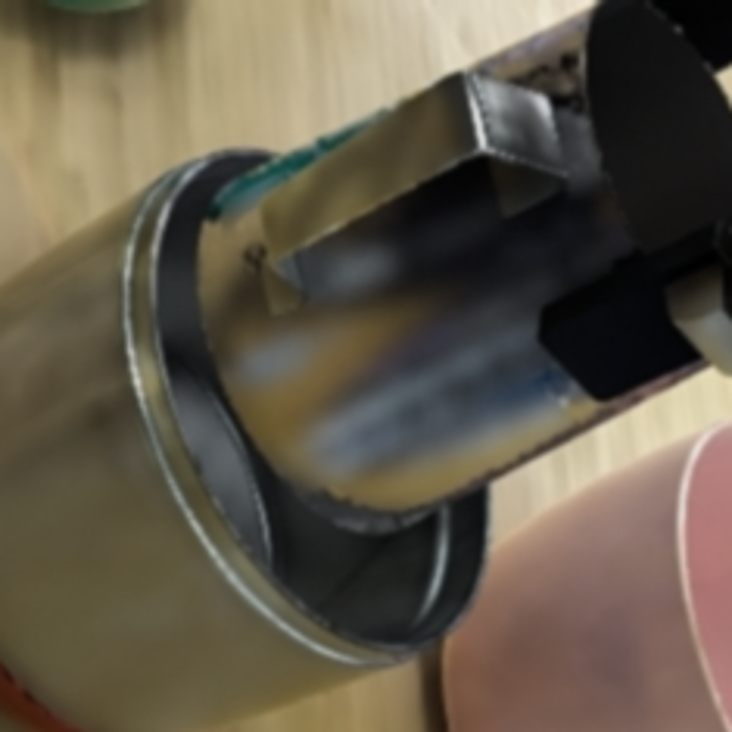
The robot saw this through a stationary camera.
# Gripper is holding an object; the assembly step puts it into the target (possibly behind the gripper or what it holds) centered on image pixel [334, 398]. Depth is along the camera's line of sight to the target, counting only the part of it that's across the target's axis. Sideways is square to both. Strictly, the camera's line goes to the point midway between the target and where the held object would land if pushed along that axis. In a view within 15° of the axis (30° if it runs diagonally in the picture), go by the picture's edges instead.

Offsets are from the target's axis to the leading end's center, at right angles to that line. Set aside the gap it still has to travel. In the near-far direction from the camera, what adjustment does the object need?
Move it farther from the camera.
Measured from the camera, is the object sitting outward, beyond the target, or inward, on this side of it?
Inward
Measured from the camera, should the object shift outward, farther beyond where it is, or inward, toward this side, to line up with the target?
Outward
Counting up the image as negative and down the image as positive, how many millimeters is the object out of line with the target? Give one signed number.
-9.2 mm
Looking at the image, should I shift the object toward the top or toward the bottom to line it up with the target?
Shift it toward the bottom of the image.
